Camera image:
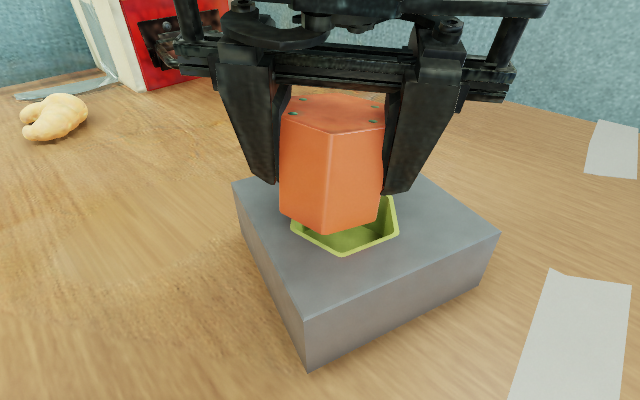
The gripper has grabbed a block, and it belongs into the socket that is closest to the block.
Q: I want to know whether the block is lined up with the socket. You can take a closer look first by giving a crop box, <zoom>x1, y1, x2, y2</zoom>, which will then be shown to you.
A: <zoom>210, 80, 450, 320</zoom>
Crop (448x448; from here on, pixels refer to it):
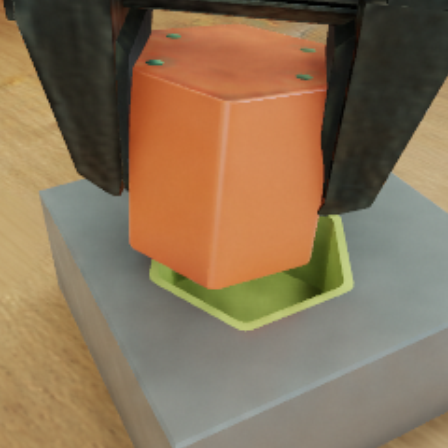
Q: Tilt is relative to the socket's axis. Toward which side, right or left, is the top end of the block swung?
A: right
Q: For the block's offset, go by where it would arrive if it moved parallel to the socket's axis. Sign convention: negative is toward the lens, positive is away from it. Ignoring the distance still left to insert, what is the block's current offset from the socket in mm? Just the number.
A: 1.8
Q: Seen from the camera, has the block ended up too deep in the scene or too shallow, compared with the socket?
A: Too deep
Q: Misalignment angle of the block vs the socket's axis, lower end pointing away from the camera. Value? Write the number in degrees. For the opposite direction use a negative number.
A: -4
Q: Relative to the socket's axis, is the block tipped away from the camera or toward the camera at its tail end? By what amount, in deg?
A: 4 degrees away
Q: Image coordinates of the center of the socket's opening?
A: (248, 247)
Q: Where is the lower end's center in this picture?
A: (219, 227)
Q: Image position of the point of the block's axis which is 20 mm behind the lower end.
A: (226, 146)
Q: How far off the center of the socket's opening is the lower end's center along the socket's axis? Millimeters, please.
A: 4.1 mm
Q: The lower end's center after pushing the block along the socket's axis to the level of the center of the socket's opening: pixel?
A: (219, 241)
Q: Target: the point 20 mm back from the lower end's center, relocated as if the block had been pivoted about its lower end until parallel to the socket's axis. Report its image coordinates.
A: (219, 150)
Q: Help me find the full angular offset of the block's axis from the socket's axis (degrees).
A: 6
